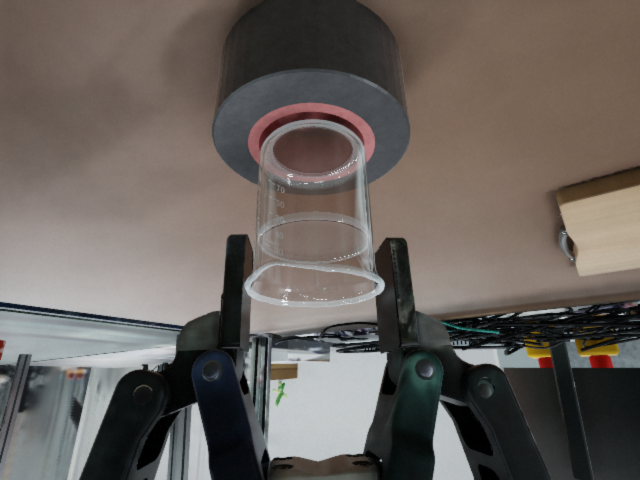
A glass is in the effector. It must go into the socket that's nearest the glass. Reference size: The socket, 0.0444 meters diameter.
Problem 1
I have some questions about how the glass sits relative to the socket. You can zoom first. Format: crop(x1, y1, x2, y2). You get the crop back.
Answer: crop(200, 90, 470, 360)
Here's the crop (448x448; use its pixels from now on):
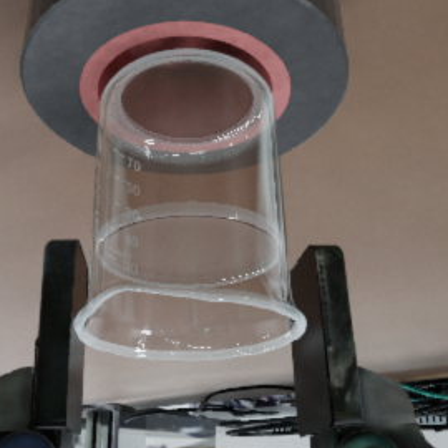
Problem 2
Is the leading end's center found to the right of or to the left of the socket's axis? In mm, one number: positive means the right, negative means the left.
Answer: 0.5
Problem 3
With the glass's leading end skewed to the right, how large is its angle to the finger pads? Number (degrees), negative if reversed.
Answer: 1
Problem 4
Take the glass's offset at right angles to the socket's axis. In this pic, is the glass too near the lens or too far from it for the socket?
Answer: Too near
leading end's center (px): (187, 100)
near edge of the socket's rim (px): (185, 35)
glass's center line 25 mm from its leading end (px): (188, 187)
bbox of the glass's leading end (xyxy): [107, 43, 267, 145]
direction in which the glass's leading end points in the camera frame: [-0.02, -0.92, 0.40]
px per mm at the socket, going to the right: 3.9
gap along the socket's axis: 2.3 mm
